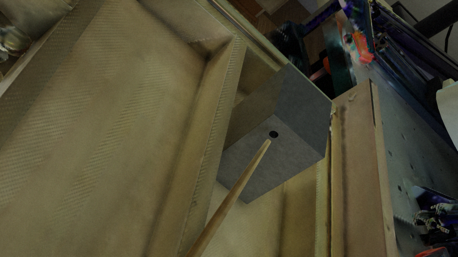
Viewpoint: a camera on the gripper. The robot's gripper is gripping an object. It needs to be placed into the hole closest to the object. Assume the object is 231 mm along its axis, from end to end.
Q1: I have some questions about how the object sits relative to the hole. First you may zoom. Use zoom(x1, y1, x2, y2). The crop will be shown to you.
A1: zoom(220, 80, 320, 180)
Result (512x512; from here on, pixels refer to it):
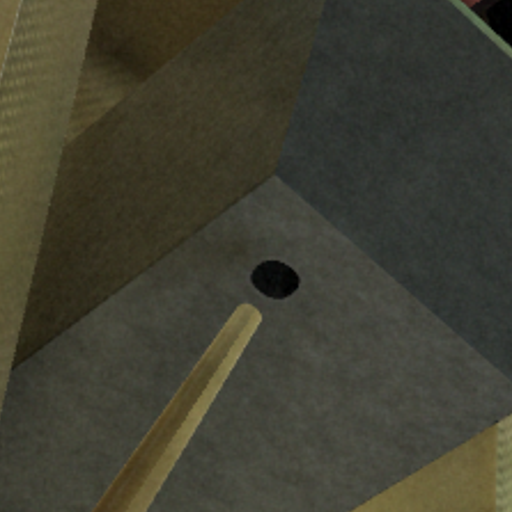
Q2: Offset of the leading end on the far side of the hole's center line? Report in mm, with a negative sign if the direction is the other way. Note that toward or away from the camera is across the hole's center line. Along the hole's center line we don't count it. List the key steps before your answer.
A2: Leading end at [249, 314], hole at [275, 279]
Gap along the axis ≈ 10.8 mm
Pushed straight in, it lands at [266, 252]
Its miss has a component of 24.1 px toward the camera
Scale that way ≈ 6.97 px/mm
Offset = 24.1 / 6.97 = 3.5 mm
Answer: -3.5
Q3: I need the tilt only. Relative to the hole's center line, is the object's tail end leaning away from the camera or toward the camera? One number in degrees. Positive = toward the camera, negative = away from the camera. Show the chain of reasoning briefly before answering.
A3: If it were straight, the object would be seen about 41° from end-on
It's seen about 46° from end-on
Its tail end leans 46 - 41 = 5° away from the camera, so its leading end points toward the camera
Answer: -5
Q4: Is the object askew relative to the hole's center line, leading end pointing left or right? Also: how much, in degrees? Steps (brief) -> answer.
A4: Leading end at [249, 314]
20 mm back along its center line: [169, 434]
If it were straight, that would be at [212, 440]
The difference has a component of 43.1 px left
At about 10.04 px/mm, that's 43.1 / 10.04 = 4.3 mm
Its tail end leans asin(4.3 / 20) = 12° that way, so its leading end points right
Answer: right, 12°
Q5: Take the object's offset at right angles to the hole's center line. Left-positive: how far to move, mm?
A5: -1.7 mm
